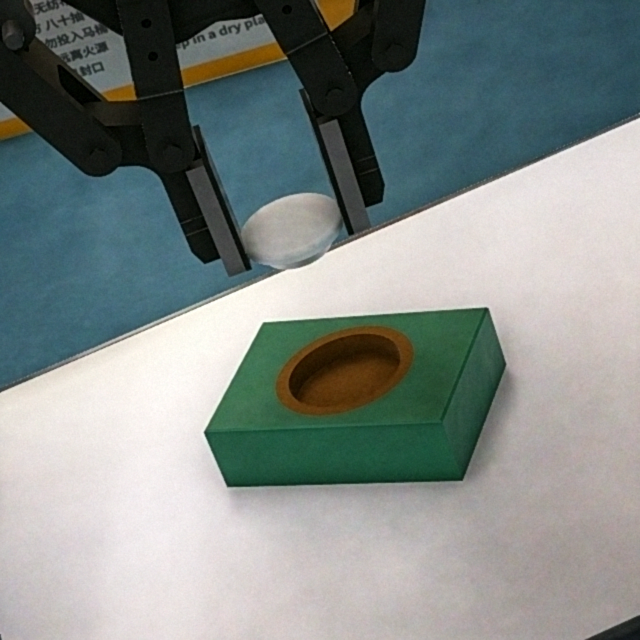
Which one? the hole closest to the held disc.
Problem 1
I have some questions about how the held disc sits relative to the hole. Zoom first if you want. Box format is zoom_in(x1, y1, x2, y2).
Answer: zoom_in(170, 100, 510, 440)
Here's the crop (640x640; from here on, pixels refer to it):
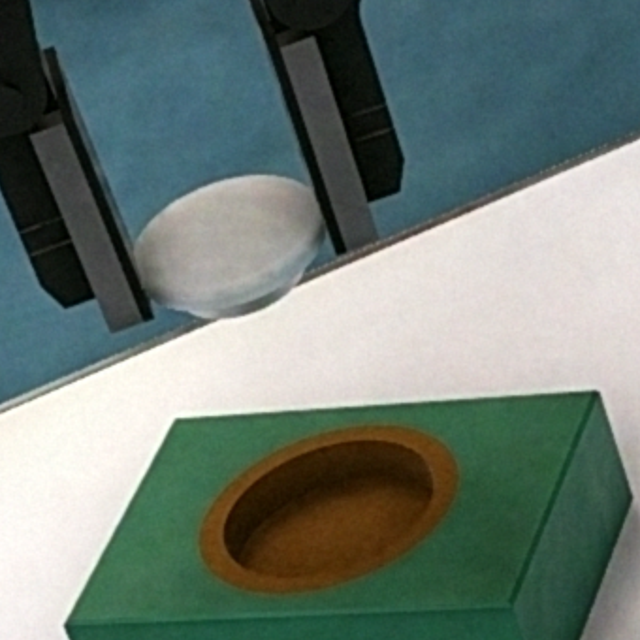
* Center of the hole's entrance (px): [327, 507]
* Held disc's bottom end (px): [242, 278]
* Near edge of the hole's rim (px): [349, 565]
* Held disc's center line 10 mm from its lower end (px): [222, 224]
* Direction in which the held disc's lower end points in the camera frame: [0.28, 0.77, 0.58]
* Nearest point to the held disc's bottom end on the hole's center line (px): [259, 324]
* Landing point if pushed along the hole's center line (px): [309, 458]
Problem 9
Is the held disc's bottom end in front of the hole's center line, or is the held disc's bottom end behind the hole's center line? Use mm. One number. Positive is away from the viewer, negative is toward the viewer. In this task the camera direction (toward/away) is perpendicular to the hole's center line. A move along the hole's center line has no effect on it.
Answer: +14
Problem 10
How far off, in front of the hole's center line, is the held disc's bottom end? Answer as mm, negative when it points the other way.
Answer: -14
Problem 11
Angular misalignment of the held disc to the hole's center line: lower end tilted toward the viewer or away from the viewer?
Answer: Away
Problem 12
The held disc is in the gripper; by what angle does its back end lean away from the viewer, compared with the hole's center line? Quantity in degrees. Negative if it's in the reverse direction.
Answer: -3
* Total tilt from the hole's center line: 4°
